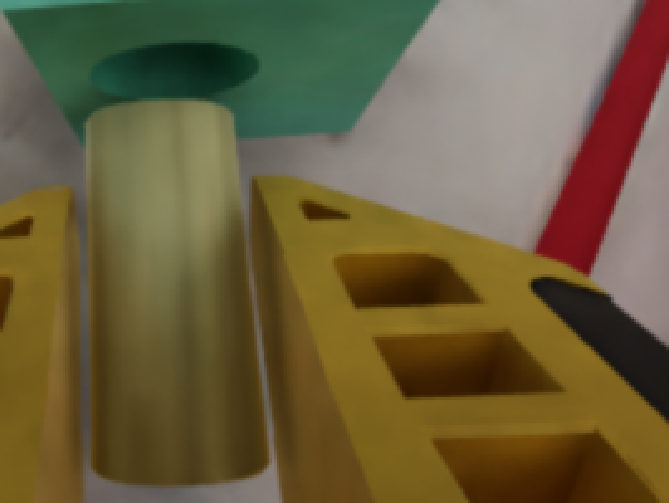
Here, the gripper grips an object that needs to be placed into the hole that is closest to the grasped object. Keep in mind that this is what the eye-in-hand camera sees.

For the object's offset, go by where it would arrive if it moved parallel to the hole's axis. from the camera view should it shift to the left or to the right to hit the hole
to the right
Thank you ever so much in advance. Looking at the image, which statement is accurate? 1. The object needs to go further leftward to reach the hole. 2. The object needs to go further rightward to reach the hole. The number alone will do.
2
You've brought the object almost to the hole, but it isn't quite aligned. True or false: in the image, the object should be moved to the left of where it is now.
False
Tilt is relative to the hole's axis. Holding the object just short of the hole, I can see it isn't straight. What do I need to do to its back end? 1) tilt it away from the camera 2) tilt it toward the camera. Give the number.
2
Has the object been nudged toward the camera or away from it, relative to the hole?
Away from it
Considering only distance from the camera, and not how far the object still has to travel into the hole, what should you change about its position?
Move it closer to the camera
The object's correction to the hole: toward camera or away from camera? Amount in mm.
Toward camera, 11.1 mm.
